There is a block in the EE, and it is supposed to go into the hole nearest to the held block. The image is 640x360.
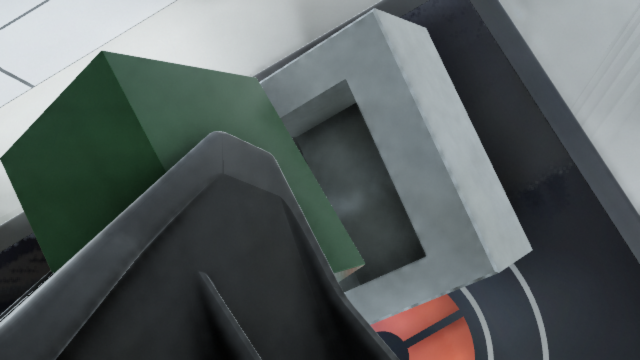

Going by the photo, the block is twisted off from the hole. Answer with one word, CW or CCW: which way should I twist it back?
CW
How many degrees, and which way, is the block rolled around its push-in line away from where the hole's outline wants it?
9° counterclockwise.
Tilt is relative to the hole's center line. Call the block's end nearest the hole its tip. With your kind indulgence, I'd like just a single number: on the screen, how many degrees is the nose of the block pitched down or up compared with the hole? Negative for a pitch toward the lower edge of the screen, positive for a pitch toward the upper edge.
-2°
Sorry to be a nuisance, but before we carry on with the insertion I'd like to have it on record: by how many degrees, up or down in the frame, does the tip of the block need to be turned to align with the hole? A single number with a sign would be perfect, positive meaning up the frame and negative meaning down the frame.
+2°
